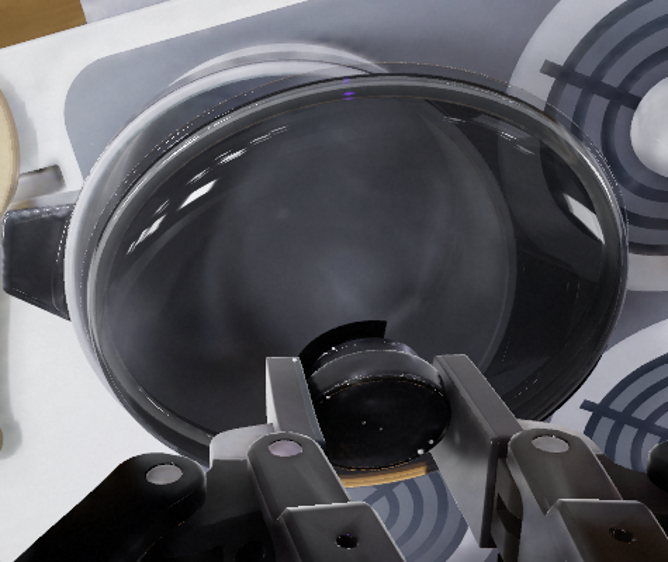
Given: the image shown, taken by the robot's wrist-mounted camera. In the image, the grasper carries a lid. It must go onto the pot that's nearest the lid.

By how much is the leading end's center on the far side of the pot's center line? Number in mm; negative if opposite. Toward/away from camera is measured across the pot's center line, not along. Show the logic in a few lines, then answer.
Leading end at (348, 301), pot at (286, 292)
Gap along the axis ≈ 36.4 mm
Pushed straight on, it lands at (336, 243)
Its miss has a component of 42.8 px closer to the camera
Scale that way ≈ 3.37 px/mm
Offset = 42.8 / 3.37 = 12.7 mm
Final answer: -12.7
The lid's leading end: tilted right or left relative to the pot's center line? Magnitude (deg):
2° left
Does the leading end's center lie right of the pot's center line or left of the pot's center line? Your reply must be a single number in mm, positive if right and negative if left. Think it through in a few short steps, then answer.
Leading end at (348, 301), pot at (286, 292)
Gap along the axis ≈ 36.4 mm
Pushed straight on, it lands at (336, 243)
Its miss has a component of 55.2 px right
Scale that way ≈ 3.7 px/mm
Offset = 55.2 / 3.7 = 14.9 mm
Final answer: 14.9
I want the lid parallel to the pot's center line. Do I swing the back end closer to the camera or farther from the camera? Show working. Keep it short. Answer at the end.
Leading end at (348, 301)
30 mm back along its center line: (370, 405)
If it were straight, that would be at (362, 368)
The difference has a component of 42.6 px farther from the camera
At about 4.36 px/mm, that's 42.6 / 4.36 = 9.8 mm
Its back end leans asin(9.8 / 30) = 19° that way, so its leading end points closer to the camera
Final answer: closer
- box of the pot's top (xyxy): [63, 61, 518, 475]
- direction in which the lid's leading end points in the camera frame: [-0.03, -0.68, 0.74]
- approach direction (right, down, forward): [0.06, -0.41, 0.91]
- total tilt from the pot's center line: 19°
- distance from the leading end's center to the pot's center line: 19.6 mm
